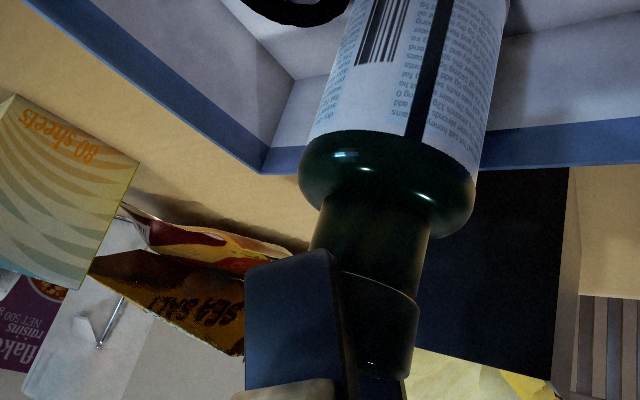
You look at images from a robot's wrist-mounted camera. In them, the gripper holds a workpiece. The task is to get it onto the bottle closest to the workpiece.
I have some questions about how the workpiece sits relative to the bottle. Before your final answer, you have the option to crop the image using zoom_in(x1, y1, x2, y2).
zoom_in(220, 150, 470, 400)
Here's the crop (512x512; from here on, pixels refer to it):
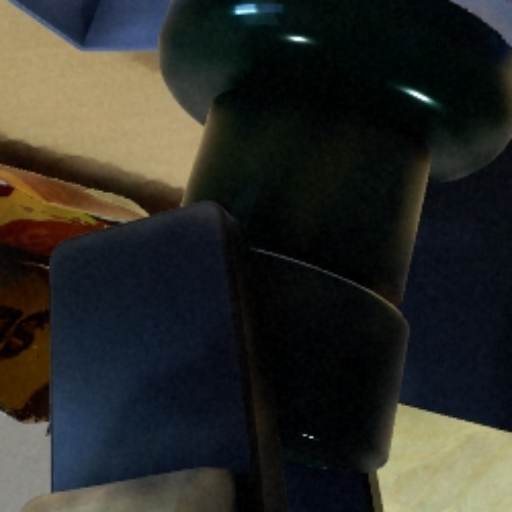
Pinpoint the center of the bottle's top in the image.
(283, 271)
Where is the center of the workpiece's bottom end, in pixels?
(256, 289)
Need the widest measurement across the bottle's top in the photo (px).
240
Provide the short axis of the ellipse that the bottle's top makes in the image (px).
46
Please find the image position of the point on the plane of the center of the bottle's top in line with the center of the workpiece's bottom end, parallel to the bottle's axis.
(263, 265)
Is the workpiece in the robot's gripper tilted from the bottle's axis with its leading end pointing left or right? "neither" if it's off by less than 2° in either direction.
neither
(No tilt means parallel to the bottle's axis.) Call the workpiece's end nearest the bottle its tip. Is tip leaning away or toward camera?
away
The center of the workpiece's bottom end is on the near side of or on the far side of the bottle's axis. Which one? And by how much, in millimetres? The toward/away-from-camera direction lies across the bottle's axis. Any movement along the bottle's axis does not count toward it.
0.3 mm to the near side
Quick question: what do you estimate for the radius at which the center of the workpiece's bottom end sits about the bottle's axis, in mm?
2.8
